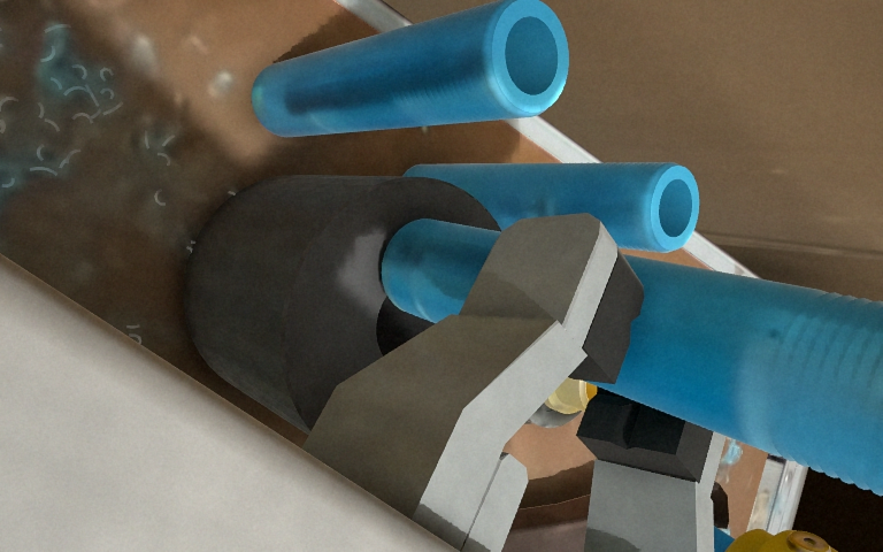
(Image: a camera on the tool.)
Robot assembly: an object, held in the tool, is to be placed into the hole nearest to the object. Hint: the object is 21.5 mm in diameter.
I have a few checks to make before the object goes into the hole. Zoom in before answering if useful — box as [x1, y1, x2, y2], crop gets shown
[270, 40, 770, 540]
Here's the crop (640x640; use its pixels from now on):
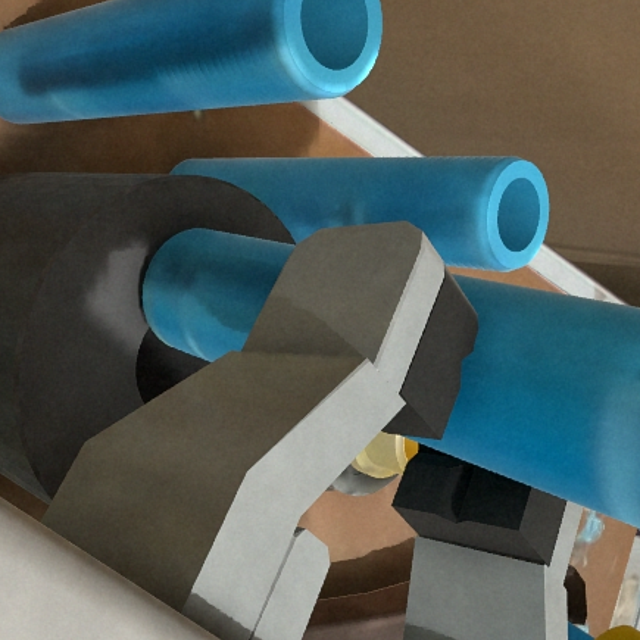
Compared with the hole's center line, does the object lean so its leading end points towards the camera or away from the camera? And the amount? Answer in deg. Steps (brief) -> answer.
If it were straight, the object would be seen about 37° from end-on
It's seen about 36° from end-on
Its back end leans 37 - 36 = 1° towards the camera, so its leading end points away from the camera
Final answer: away, 1°
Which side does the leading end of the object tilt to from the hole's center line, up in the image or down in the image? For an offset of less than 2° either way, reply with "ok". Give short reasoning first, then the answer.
Leading end at [193, 289]
50 mm back along its center line: [412, 351]
If it were straight, that would be at [422, 332]
The difference has a component of 20.8 px down in the image
At about 7.66 px/mm, that's 20.8 / 7.66 = 2.7 mm
Its back end leans asin(2.7 / 50) = 3° that way, so its leading end points up in the image
Final answer: up
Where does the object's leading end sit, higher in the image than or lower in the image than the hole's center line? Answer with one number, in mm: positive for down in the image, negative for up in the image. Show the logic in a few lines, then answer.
Leading end at [193, 289], hole at [187, 362]
Gap along the axis ≈ 2.8 mm
Pushed straight in, it lands at [184, 287]
Its miss has a component of 72.2 px up in the image
Scale that way ≈ 5.57 px/mm
Offset = 72.2 / 5.57 = 13.0 mm
Final answer: -13.0
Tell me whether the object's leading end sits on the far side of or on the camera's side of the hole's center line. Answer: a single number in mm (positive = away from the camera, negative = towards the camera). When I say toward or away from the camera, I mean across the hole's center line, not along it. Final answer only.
-4.9
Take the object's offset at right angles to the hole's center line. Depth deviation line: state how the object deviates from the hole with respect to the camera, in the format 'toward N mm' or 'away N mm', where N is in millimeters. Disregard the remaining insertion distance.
toward 4.9 mm
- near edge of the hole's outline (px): [137, 352]
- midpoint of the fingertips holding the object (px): [462, 343]
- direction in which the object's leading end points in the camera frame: [-0.59, -0.17, 0.79]
